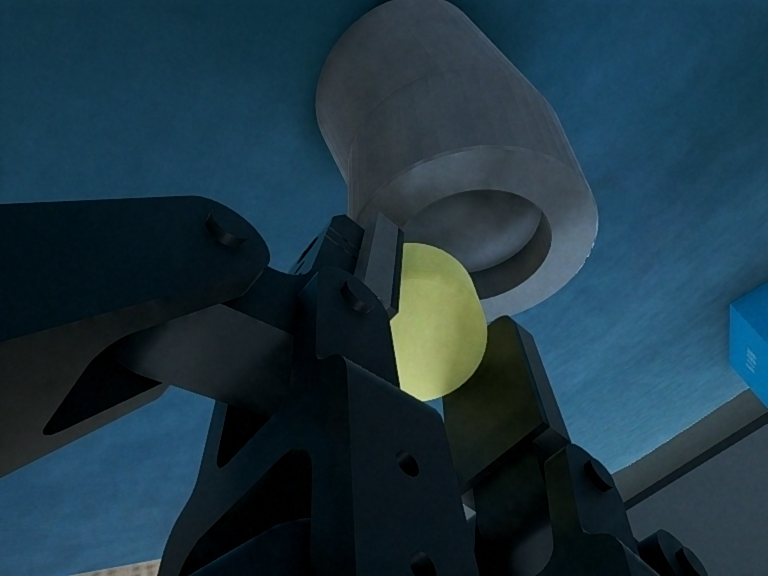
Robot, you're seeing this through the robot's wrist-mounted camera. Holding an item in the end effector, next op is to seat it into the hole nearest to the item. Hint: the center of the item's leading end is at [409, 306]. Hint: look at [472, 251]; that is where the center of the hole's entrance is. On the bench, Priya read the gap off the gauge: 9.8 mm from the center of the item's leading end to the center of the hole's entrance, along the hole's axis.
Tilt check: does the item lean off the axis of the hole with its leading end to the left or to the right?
left
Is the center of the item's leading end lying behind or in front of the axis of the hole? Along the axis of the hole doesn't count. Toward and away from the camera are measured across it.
behind
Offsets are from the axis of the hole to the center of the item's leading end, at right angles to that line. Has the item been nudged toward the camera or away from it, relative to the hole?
Away from it
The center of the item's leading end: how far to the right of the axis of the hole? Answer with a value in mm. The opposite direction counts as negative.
-16.2
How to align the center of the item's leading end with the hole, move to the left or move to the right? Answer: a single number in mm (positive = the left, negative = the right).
-16.2
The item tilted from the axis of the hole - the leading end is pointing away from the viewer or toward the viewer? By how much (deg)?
away, 27°
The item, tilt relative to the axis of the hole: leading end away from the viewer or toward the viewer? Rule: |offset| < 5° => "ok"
away
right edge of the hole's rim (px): [551, 239]
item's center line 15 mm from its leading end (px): [412, 335]
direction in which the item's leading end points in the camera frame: [0.00, -0.37, 0.93]
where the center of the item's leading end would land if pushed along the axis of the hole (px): [406, 275]
